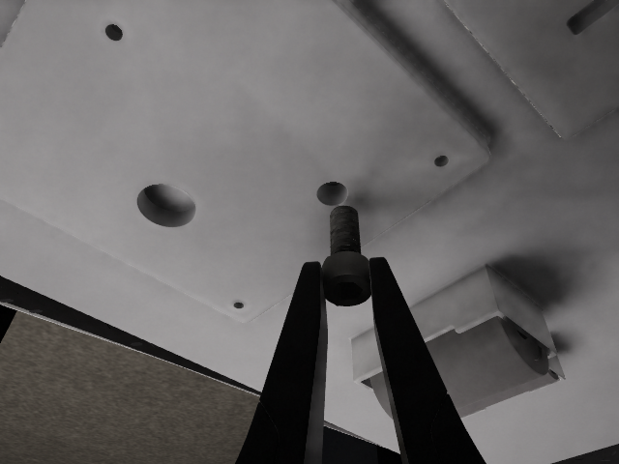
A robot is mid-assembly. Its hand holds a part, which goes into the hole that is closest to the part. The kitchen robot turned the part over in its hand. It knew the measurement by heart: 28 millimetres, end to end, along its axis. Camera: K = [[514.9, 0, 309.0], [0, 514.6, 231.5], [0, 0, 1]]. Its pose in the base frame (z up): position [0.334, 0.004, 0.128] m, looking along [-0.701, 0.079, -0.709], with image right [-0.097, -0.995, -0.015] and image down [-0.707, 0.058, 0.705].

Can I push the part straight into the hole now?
No. Move the part 3.1 mm left and 3.2 mm to the near side. Then slide it straight in.

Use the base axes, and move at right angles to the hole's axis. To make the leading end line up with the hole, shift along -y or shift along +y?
+y

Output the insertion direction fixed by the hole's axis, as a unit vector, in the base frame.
[0.00, 0.00, -1.00]

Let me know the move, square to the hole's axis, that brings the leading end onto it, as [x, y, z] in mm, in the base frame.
[3.3, 3.0, 0.0]

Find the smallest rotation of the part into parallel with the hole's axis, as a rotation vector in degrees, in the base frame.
[0, -1, 0]

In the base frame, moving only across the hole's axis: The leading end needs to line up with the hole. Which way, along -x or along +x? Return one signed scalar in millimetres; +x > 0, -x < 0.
3.3
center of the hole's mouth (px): (332, 194)
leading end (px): (343, 214)
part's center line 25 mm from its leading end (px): (346, 281)
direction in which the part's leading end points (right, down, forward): [0.02, -0.70, 0.72]
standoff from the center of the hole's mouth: 5.5 mm
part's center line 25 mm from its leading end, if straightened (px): (347, 282)
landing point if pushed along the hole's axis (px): (343, 202)
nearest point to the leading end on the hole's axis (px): (332, 206)
